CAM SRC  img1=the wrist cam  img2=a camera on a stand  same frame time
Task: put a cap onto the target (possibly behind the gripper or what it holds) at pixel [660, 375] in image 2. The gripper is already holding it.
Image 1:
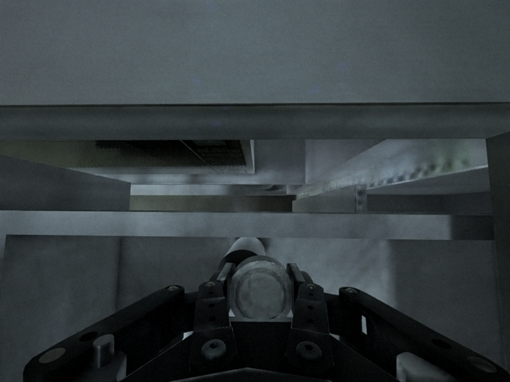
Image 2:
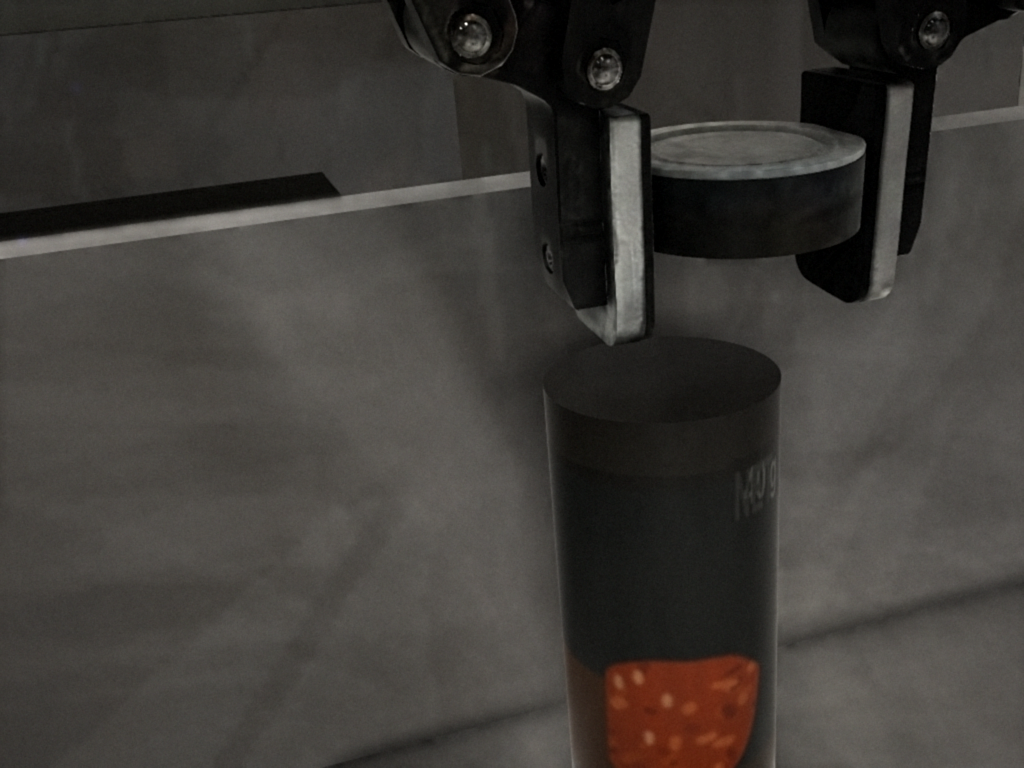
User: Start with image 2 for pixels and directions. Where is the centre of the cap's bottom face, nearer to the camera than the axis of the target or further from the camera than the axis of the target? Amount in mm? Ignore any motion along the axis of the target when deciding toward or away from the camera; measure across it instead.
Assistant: further, 7.1 mm
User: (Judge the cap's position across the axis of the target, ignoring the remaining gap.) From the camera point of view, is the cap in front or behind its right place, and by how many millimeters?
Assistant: Behind, 7.1 mm
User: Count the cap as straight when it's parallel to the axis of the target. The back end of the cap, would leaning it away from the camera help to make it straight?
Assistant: Yes
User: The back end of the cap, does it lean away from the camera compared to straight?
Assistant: No
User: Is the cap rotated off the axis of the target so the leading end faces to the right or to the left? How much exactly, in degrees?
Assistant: left, 1°
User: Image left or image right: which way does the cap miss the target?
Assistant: Image right
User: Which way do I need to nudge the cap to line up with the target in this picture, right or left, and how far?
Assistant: Left, 12.3 mm
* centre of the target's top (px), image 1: [242, 275]
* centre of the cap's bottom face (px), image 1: [260, 285]
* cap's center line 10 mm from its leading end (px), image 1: [260, 292]
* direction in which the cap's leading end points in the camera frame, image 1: [0.01, 0.04, 1.00]
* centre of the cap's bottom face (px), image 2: [732, 222]
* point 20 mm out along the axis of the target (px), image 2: [656, 261]
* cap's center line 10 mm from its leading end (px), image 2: [733, 162]
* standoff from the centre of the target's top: 24.2 mm
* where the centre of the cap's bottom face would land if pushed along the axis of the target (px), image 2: [732, 359]
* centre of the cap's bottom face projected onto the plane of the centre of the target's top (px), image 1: [260, 274]
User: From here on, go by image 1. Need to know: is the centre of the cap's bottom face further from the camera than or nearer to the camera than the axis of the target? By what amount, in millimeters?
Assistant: nearer, 2.5 mm
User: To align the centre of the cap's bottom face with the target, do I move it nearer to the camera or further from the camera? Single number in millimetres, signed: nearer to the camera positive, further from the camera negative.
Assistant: -2.5
